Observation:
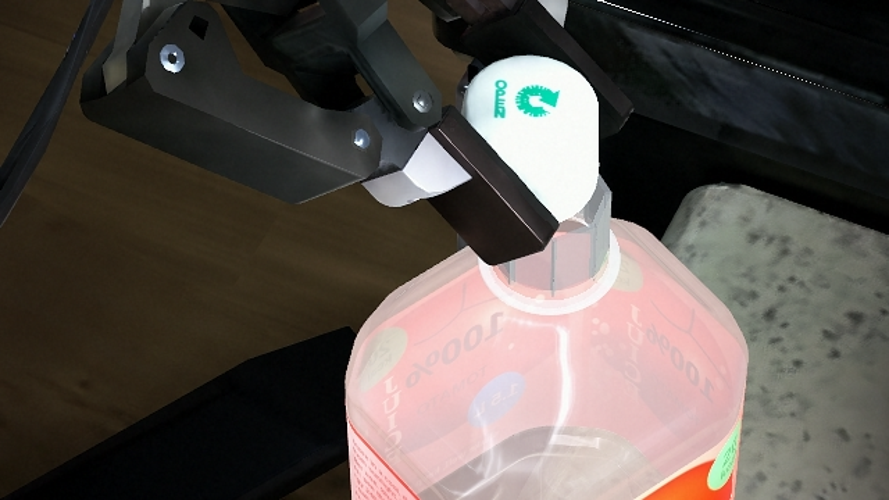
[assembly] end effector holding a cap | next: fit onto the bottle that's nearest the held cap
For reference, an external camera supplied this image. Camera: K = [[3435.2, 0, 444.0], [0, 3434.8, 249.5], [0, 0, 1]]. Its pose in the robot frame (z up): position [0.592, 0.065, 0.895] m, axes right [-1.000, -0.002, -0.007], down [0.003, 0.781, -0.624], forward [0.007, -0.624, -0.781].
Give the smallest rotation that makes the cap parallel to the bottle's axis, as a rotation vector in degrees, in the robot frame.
[2, 3, 0]
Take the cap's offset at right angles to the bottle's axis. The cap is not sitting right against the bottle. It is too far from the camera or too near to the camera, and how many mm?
Too far from the camera, by 2.2 mm.
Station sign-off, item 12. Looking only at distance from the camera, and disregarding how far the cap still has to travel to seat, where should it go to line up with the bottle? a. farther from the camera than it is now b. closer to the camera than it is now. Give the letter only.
b
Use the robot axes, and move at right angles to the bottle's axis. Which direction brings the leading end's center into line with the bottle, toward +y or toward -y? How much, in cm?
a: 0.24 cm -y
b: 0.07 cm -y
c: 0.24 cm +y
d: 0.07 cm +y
c
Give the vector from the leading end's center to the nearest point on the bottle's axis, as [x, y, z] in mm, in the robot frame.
[-5.8, 2.4, 0.0]
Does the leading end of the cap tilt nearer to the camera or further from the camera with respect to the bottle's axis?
further
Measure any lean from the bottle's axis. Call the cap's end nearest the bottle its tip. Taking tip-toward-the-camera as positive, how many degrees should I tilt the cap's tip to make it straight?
2 degrees
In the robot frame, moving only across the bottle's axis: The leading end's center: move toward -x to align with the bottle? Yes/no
yes
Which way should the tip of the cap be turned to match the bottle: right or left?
Right
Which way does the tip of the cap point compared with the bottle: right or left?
Left
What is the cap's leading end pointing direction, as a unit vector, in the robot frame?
[0.05, -0.03, -1.00]
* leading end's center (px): (525, 171)
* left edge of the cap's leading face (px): (452, 167)
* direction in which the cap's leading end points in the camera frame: [-0.04, 0.60, 0.80]
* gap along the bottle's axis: 0.57 cm
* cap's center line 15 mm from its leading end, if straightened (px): (525, 127)
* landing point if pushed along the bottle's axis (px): (524, 187)
